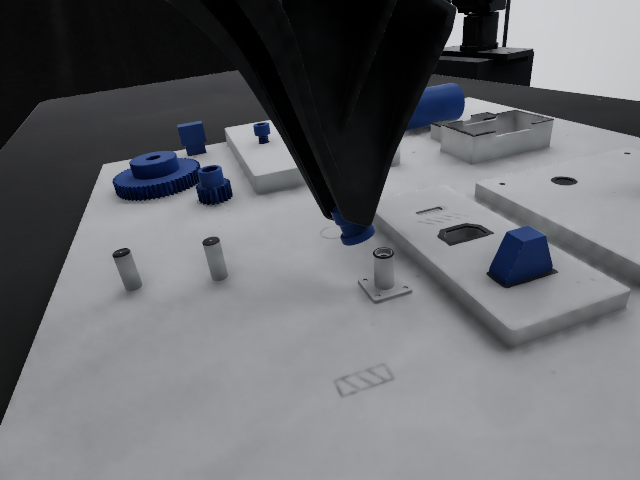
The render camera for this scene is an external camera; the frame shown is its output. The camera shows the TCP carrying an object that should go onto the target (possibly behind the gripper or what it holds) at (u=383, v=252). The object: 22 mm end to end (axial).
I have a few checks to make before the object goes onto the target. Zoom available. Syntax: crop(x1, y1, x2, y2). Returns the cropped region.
crop(310, 180, 440, 310)
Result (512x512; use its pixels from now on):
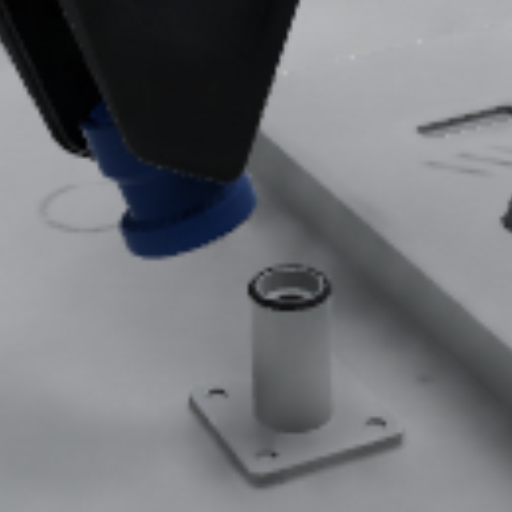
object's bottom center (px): [194, 226]
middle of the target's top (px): [289, 284]
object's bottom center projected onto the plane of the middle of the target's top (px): [197, 272]
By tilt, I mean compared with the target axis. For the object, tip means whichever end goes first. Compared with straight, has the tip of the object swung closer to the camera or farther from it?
closer
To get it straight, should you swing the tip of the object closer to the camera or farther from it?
farther
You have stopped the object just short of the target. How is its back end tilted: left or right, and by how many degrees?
Left, 18°
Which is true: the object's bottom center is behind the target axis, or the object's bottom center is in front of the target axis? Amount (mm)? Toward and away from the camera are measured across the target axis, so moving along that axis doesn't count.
3.3 mm behind
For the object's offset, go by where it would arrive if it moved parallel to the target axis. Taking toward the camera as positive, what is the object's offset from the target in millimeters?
-3.3 mm
